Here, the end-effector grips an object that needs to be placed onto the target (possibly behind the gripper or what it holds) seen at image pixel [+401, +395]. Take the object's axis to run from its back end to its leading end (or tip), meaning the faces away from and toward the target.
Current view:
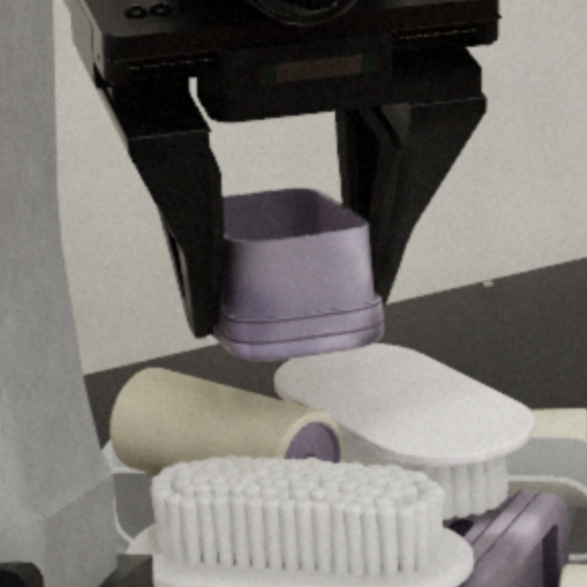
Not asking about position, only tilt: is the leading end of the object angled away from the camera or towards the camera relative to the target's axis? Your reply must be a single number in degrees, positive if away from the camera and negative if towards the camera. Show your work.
Leading end at (285,328)
30 mm back along its center line: (275,221)
If it were straight, that would be at (278,225)
The difference has a component of 5.1 px away from the camera
At about 1.21 px/mm, that's 5.1 / 1.21 = 4.2 mm
Its back end leans asin(4.2 / 30) = 8° that way, so its leading end points towards the camera
So: -8
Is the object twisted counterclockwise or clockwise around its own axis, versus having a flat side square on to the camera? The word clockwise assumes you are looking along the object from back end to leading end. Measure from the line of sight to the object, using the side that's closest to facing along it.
Counterclockwise
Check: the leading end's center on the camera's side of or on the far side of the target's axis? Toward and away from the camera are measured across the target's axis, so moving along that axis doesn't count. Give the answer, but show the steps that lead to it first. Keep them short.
Leading end at (285,328), target at (401,395)
Gap along the axis ≈ 27.0 mm
Pushed straight on, it lands at (292,420)
Its miss has a component of 17.4 px towards the camera
Scale that way ≈ 1.38 px/mm
Offset = 17.4 / 1.38 = 12.6 mm
So: Camera's side
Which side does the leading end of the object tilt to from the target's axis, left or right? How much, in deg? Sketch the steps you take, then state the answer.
Leading end at (285,328)
30 mm back along its center line: (275,221)
If it were straight, that would be at (278,225)
The difference has a component of 2.6 px left
At about 3.72 px/mm, that's 2.6 / 3.72 = 0.7 mm
Its back end leans asin(0.7 / 30) = 1° that way, so its leading end points right
So: 1° right
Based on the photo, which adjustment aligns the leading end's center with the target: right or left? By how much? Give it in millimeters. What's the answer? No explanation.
30.7 mm right
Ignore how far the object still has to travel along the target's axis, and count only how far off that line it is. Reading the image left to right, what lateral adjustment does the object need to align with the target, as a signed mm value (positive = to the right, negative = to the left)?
+30.7 mm
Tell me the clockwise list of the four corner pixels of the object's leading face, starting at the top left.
(184,312), (325,293), (393,345), (241,367)
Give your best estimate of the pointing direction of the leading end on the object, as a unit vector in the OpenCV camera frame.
[0.07, 0.97, 0.24]
